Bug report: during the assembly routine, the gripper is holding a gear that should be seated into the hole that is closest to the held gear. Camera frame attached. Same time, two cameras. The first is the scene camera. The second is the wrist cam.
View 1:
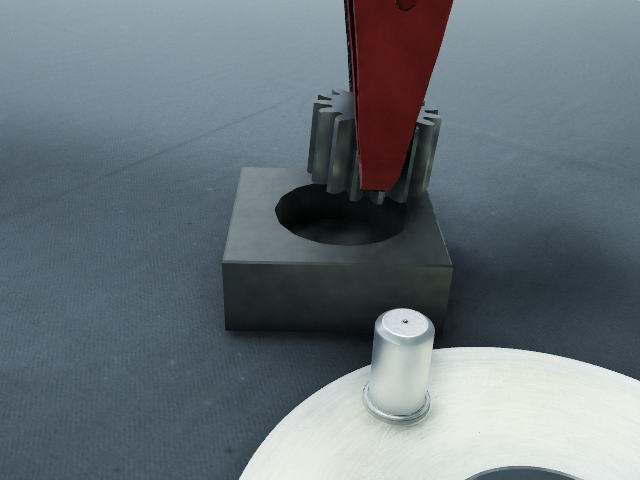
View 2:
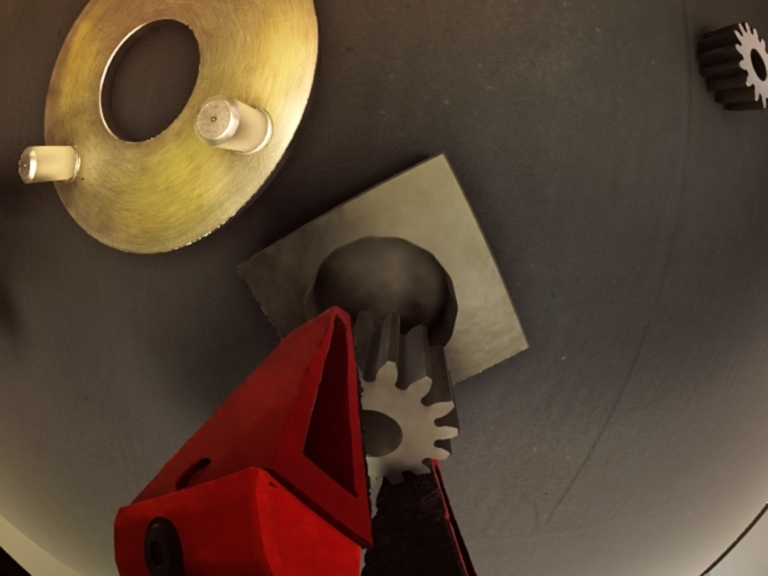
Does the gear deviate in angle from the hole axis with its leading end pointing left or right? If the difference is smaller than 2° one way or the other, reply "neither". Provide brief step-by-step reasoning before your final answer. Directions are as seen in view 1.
Leading end at (367, 177)
10 mm back along its center line: (371, 151)
If it were straight, that would be at (369, 151)
The difference has a component of 2.0 px right
At about 2.94 px/mm, that's 2.0 / 2.94 = 0.7 mm
Its tail end leans asin(0.7 / 10) = 4° that way, so its leading end points left
So: Left

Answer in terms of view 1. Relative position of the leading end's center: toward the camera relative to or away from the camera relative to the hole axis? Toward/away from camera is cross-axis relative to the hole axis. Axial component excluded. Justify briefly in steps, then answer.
View 1: leading end at (367, 177), hole at (342, 210)
View 2: leading end at (377, 374), hole at (380, 313)
Let g be the gap along the axis, d the offset away from view 1's camera, and s the offset to the right in view 1
s ≈ 7.7 mm
In view 1 it looks 12.0 mm out along the axis: 0.88 g + 0.47 d - 0.01 s = 12.0
In view 2 it looks 18.1 mm out along the axis: 0.37 g + 0.84 d + 0.4 s = 18.1
Solving: g = 5.5 mm, d = 15.5 mm
So: Away

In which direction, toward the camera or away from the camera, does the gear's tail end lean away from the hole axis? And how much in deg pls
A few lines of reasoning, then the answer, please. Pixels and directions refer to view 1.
If it were straight, the gear would be seen about 65° from end-on
It's seen about 66° from end-on
Its tail end leans 66 - 65 = 1° away from the camera, so its leading end points toward the camera
So: Away, 1°

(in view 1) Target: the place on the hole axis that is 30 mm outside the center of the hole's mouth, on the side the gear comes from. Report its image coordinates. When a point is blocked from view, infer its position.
(347, 125)

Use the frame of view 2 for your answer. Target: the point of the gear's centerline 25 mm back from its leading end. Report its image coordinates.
(368, 433)

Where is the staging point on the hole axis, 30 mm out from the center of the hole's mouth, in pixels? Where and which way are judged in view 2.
(378, 366)

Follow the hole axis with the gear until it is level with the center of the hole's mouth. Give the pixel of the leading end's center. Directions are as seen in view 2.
(377, 365)

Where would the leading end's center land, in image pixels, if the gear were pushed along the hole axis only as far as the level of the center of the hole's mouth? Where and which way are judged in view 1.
(366, 191)
